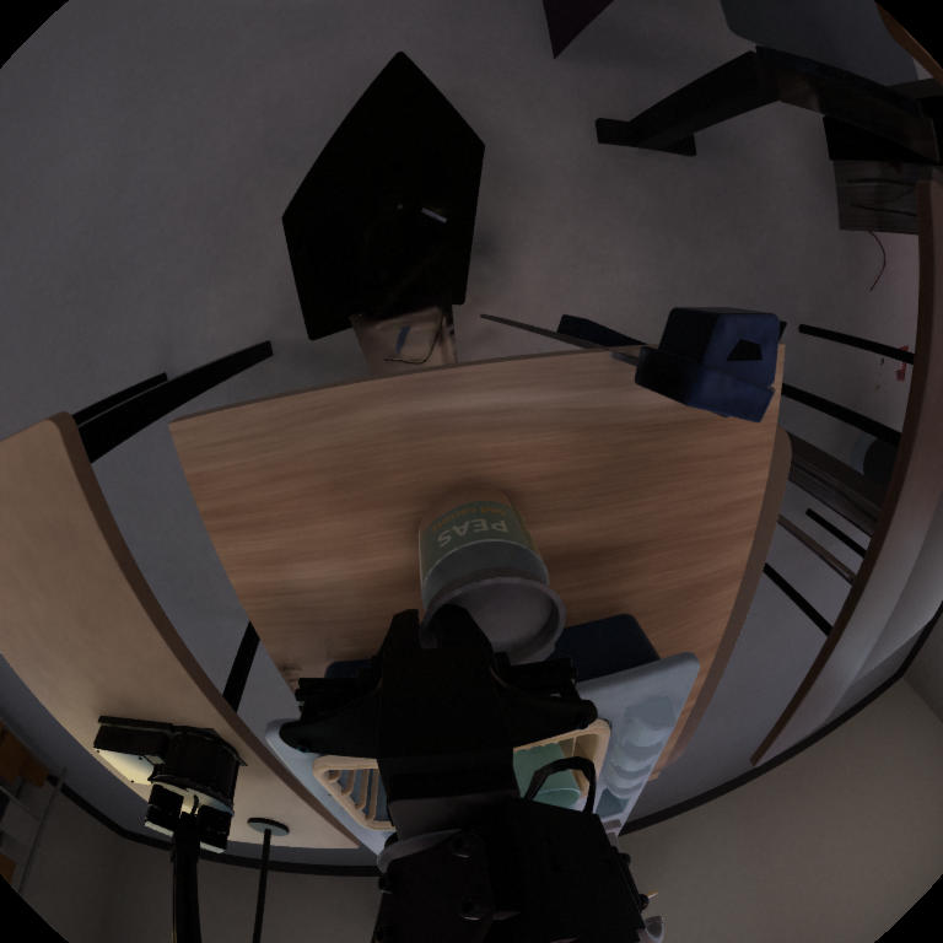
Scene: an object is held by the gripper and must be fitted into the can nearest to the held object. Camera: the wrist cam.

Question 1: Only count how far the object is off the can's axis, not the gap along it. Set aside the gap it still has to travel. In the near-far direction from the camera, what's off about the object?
It's too far from the camera.
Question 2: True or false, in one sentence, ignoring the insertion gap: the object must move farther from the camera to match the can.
False, it must not move farther from the camera.
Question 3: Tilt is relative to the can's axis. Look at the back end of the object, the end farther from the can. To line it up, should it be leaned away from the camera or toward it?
Toward it
